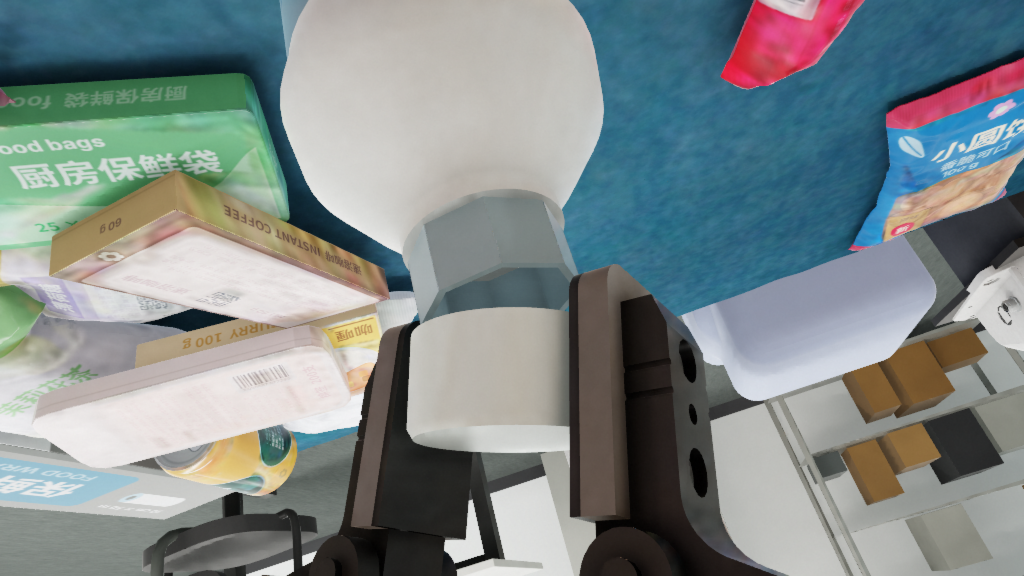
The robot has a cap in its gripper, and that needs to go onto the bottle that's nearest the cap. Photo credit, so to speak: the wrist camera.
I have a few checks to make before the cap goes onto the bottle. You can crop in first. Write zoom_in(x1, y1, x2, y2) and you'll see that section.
zoom_in(400, 210, 740, 550)
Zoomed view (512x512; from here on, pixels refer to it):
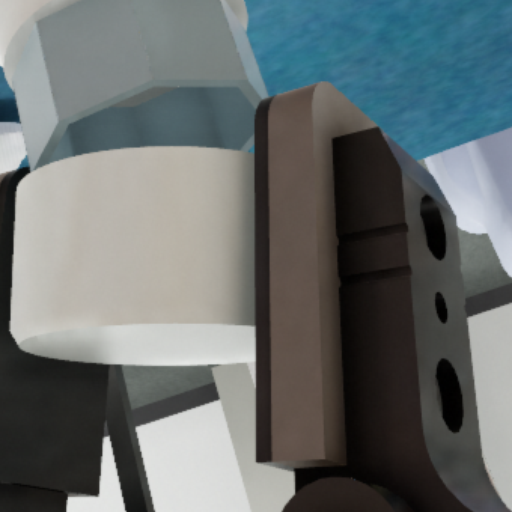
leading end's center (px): [169, 197]
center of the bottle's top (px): [155, 145]
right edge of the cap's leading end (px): [323, 192]
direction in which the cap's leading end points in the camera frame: [-0.01, -0.93, 0.36]
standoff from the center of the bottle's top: 6.7 mm
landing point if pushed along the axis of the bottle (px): [156, 148]
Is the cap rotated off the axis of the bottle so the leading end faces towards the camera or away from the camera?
towards
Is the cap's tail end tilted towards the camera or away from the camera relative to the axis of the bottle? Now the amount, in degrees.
6.6 degrees away
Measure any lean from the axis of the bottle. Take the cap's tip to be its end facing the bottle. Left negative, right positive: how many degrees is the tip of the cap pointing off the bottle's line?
14.8°
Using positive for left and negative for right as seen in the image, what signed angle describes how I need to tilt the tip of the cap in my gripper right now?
14.8°
